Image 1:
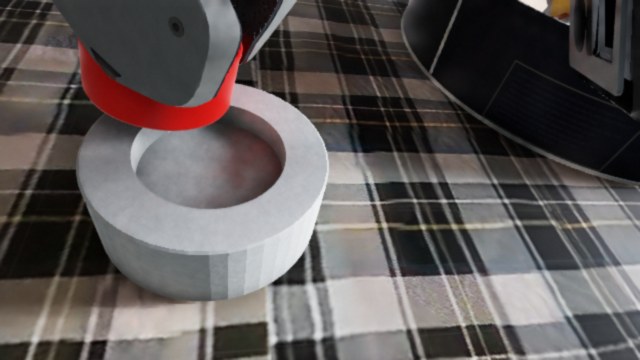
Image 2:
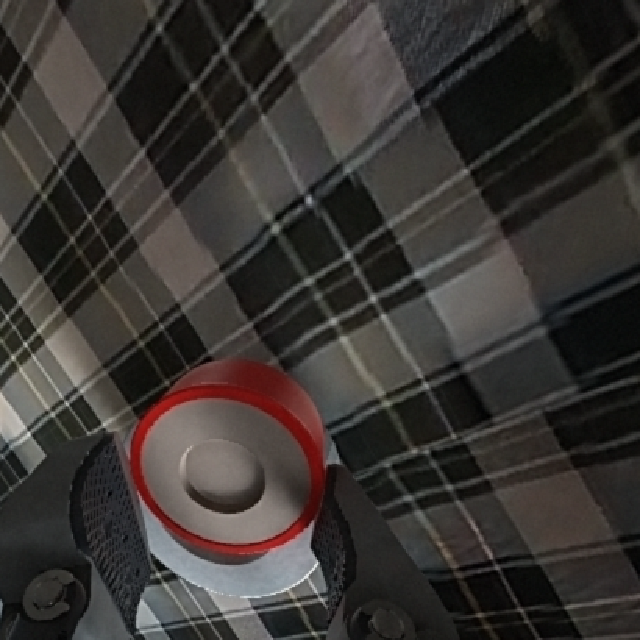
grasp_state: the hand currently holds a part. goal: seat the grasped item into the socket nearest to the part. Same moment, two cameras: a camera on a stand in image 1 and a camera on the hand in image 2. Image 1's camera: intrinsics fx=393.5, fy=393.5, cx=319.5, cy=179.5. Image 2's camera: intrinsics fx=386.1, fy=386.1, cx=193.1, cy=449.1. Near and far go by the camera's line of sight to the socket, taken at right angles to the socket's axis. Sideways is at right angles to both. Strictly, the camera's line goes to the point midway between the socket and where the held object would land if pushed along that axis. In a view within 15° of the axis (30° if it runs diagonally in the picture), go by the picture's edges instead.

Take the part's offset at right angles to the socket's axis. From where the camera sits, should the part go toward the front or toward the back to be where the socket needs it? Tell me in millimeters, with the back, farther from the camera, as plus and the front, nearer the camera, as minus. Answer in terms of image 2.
+33 mm
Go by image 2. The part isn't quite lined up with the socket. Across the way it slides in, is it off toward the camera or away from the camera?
toward
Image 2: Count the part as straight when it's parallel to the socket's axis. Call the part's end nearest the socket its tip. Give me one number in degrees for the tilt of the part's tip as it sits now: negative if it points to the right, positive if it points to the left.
+10°
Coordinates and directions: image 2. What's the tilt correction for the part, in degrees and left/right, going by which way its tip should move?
10° right
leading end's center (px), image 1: (161, 89)
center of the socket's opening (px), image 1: (212, 149)
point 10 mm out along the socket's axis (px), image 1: (211, 128)
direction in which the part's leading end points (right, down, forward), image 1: [-0.31, 0.70, 0.64]
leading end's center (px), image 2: (237, 437)
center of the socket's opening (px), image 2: (211, 506)
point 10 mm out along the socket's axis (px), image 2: (200, 521)
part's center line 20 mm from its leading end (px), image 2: (224, 470)
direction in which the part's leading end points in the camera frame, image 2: [0.28, -0.48, 0.83]
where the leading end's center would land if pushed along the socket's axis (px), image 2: (242, 432)
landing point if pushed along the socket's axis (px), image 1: (162, 99)
